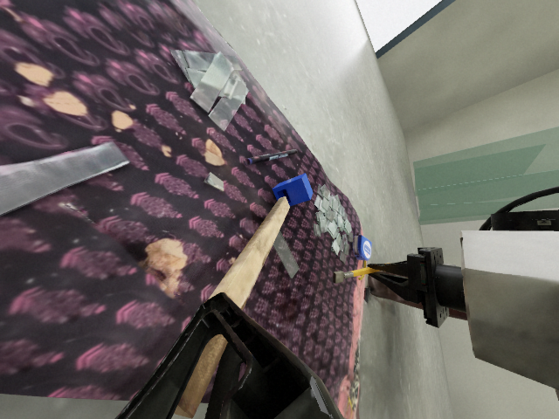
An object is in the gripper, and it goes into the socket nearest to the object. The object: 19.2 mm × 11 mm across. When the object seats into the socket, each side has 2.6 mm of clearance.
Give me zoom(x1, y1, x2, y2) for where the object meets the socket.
zoom(240, 150, 340, 250)
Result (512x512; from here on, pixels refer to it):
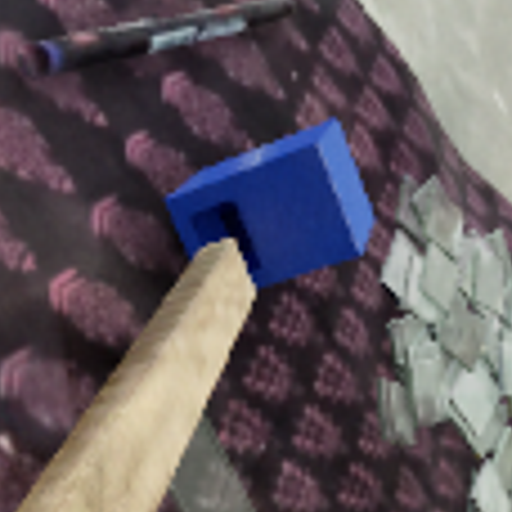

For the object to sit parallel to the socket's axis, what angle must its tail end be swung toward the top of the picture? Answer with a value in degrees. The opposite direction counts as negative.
+2

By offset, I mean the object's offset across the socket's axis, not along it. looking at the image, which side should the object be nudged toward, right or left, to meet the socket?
left

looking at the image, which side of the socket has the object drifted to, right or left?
right

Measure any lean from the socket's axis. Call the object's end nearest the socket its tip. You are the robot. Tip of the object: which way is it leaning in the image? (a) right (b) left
b

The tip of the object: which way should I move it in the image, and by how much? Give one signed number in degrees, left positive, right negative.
-2°

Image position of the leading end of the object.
(228, 271)

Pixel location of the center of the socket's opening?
(225, 241)

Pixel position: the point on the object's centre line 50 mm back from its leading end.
(187, 343)

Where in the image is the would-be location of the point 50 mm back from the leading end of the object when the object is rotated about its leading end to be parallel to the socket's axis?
(179, 337)
